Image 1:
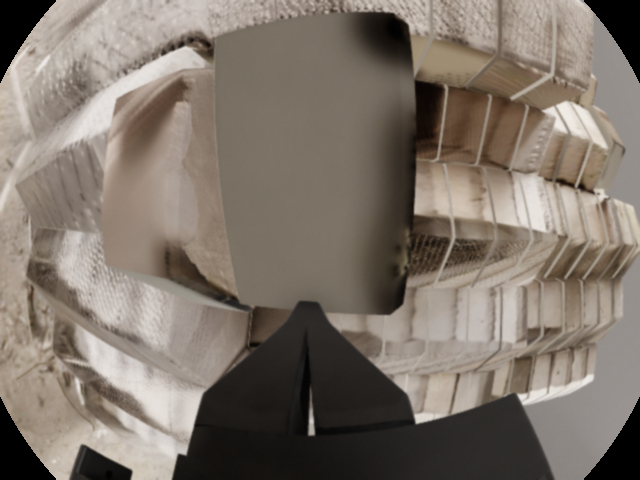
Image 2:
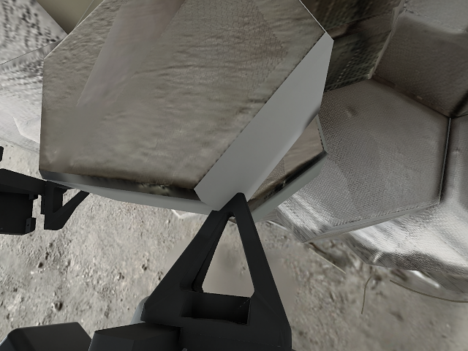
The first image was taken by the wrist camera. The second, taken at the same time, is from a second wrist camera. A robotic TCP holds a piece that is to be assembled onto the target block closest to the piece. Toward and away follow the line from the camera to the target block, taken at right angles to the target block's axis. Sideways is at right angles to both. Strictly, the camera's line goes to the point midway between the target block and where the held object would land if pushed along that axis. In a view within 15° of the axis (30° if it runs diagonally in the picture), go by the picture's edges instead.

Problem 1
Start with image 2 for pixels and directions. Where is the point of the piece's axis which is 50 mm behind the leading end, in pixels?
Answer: [171, 73]

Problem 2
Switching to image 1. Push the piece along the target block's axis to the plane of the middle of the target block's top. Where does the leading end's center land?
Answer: [248, 163]

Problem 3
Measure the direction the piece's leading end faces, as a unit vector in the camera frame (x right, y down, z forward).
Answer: [-0.99, -0.02, 0.16]

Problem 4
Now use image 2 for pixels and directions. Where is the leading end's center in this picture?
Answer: [197, 112]

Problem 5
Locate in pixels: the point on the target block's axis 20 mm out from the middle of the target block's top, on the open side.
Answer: [221, 111]

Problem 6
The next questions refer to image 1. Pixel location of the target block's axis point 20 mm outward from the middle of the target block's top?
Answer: [277, 184]

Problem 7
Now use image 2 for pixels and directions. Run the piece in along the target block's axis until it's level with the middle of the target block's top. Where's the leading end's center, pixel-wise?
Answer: [208, 129]

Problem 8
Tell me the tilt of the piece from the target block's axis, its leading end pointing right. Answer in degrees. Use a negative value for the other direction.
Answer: 1.4

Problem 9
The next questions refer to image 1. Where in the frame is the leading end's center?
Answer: [288, 161]

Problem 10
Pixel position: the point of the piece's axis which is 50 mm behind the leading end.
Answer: [355, 159]

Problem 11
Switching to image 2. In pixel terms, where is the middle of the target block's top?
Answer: [225, 121]

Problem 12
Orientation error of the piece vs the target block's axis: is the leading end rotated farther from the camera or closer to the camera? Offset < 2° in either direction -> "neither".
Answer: neither

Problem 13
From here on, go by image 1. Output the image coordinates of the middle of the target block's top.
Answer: [254, 185]

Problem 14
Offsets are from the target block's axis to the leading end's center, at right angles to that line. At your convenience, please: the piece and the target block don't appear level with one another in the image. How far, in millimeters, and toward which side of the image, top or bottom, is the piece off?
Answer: Toward the top, 18 mm

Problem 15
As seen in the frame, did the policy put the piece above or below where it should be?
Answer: Above

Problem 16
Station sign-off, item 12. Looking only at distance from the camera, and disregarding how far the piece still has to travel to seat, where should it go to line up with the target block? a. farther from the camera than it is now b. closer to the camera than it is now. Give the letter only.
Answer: a

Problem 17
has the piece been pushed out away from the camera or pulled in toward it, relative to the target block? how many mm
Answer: pulled in toward the camera, 13 mm
